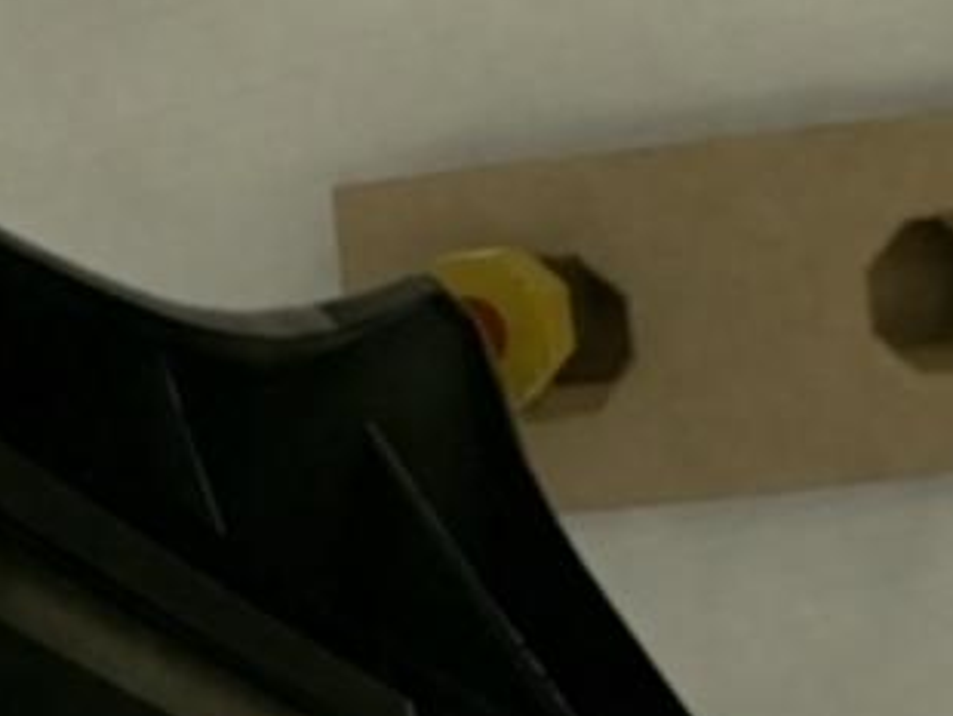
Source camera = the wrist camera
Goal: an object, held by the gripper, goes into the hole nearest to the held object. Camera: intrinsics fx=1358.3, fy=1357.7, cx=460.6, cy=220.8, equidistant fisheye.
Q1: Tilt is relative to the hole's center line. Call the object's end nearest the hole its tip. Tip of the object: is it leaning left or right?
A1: Right.
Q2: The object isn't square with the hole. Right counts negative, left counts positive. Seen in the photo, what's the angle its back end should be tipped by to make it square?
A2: -10°
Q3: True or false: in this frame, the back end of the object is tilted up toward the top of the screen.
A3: False
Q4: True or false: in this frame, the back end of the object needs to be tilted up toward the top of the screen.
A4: True
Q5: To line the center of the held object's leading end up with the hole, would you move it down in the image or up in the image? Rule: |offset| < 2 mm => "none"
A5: down
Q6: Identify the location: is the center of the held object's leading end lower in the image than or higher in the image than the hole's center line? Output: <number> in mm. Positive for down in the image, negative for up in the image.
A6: -5.1
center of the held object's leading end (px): [536, 307]
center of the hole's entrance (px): [552, 338]
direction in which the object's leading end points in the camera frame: [0.35, -0.07, 0.93]
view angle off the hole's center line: 9°
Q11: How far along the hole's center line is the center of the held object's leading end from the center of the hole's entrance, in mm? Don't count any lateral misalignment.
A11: Unclear when looking along the axis: about 0 to 17 mm. A side view would settle it.
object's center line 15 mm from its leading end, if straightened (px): [522, 314]
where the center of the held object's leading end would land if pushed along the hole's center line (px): [540, 306]
